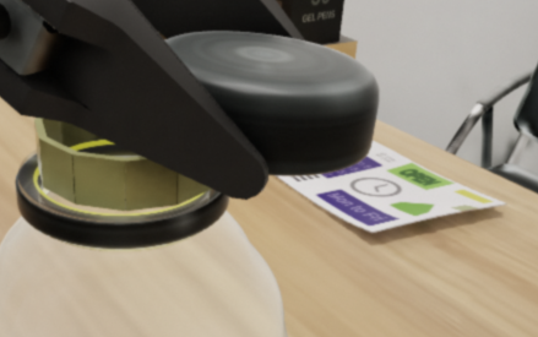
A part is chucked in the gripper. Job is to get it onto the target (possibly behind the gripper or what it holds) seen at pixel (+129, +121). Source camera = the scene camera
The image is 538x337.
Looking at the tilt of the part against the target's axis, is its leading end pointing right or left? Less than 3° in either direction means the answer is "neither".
left
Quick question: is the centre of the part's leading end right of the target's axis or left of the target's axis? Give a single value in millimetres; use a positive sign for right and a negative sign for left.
22.6
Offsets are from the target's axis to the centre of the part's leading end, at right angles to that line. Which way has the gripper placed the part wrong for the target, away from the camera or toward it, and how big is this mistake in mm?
Toward the camera, 9.4 mm.
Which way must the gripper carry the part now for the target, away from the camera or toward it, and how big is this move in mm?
Away from the camera, 9.4 mm.
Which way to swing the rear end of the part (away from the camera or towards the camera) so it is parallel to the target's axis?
towards
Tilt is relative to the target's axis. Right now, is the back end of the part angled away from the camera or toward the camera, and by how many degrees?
Away from the camera, 2 degrees
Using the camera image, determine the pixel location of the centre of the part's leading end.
[253, 129]
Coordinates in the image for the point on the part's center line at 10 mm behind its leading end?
[261, 73]
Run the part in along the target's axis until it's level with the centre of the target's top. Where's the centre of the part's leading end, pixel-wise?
[252, 145]
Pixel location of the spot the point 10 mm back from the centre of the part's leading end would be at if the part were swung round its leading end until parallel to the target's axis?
[257, 74]
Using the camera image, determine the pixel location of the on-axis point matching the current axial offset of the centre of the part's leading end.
[129, 106]
